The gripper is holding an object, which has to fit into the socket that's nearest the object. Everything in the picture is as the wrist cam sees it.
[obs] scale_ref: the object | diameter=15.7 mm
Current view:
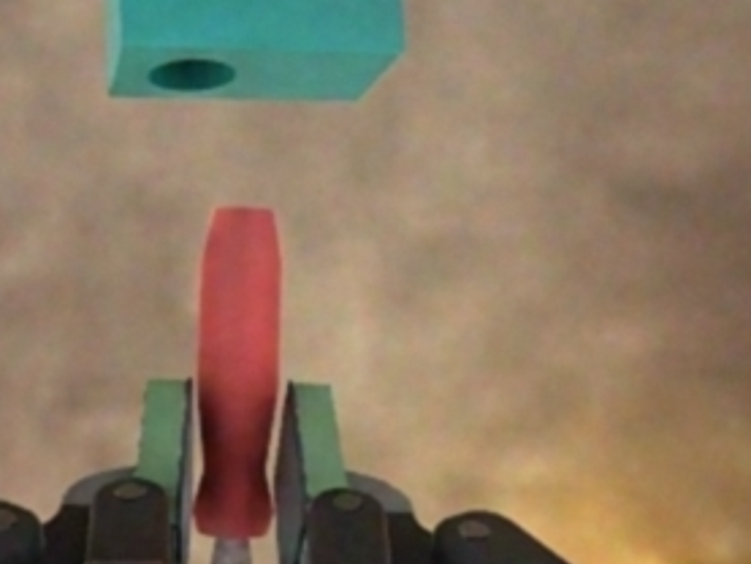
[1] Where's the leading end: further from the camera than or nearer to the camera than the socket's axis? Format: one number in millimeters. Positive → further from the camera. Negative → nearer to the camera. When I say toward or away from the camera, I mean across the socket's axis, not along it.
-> 6.3
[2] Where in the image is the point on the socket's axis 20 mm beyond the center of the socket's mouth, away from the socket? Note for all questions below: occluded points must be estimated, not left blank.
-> [197, 178]
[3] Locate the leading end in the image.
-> [243, 210]
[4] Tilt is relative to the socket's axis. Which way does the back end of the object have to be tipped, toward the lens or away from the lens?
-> Toward the lens
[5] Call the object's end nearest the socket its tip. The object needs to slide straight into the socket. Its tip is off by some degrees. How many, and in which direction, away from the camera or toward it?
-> 7 degrees, toward the camera.
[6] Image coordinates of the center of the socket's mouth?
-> [192, 75]
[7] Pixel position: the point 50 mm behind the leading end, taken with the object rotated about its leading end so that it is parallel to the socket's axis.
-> [257, 471]
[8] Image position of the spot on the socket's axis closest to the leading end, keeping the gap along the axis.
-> [198, 205]
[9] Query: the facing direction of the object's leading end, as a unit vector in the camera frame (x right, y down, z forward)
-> [0.03, -1.00, -0.01]
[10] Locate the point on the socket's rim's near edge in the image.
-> [190, 59]
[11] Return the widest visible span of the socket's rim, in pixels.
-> 88 px
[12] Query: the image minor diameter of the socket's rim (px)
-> 31 px
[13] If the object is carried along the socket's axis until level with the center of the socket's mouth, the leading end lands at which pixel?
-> [236, 85]
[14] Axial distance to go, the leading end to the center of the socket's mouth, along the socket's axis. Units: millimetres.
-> 25.0 mm
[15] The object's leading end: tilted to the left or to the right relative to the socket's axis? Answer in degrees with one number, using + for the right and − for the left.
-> 5
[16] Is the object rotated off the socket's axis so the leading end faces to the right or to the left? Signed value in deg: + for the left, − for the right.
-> -5
